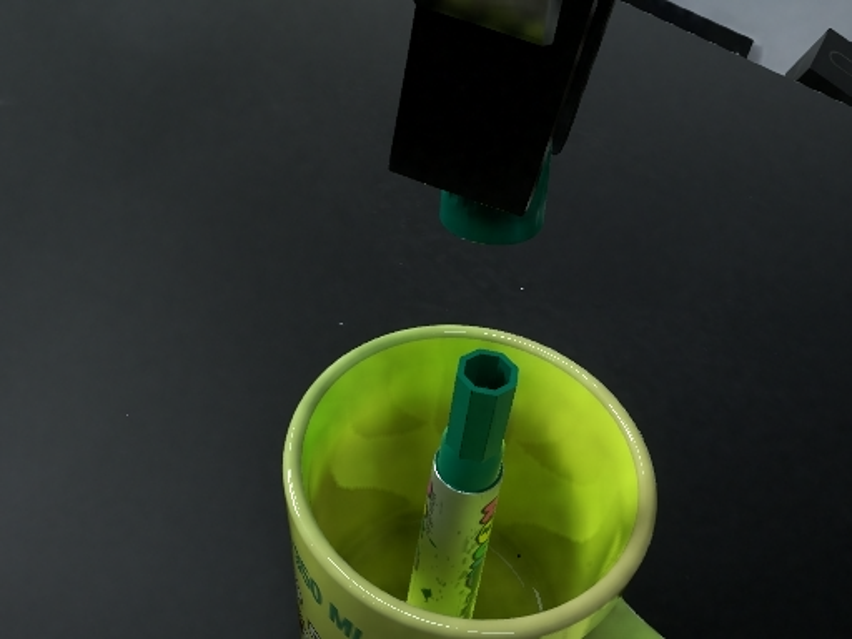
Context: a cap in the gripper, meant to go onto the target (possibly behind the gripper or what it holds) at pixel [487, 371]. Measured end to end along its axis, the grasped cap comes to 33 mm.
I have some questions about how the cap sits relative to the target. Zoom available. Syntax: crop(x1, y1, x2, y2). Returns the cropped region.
crop(330, 140, 630, 440)
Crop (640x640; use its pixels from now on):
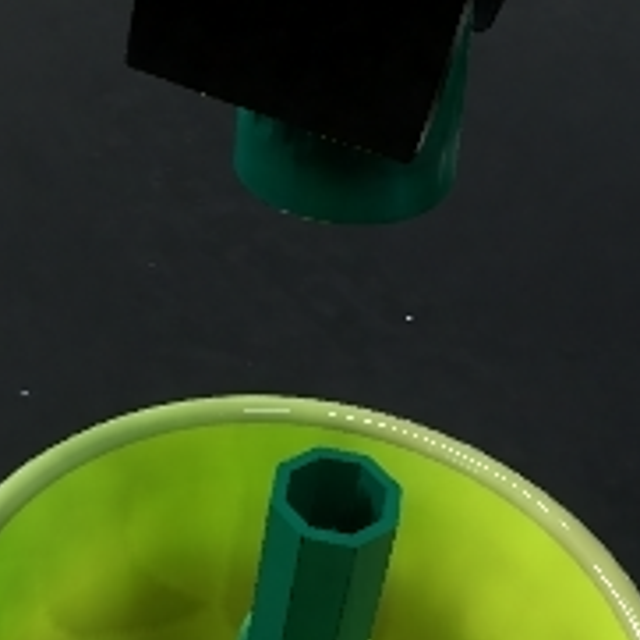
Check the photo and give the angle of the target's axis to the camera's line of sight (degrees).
44°
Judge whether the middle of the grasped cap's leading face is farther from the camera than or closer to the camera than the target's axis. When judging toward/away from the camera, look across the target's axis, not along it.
Closer
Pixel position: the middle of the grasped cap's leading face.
(345,168)
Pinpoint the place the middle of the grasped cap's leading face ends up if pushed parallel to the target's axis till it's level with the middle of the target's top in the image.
(289,492)
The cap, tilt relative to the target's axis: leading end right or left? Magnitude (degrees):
Right, 4°
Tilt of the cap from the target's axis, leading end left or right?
Right
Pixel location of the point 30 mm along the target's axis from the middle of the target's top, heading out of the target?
(388,239)
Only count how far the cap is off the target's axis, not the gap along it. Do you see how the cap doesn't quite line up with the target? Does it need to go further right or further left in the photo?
It needs to go further right.
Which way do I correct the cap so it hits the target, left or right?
right
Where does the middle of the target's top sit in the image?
(336,495)
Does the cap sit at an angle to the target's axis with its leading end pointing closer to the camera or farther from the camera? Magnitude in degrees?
Closer, 3°
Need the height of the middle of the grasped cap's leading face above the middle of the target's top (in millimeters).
36.6 mm
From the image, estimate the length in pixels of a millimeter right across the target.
10.6
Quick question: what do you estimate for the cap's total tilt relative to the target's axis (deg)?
5°
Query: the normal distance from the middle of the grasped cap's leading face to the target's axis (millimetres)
4.5 mm
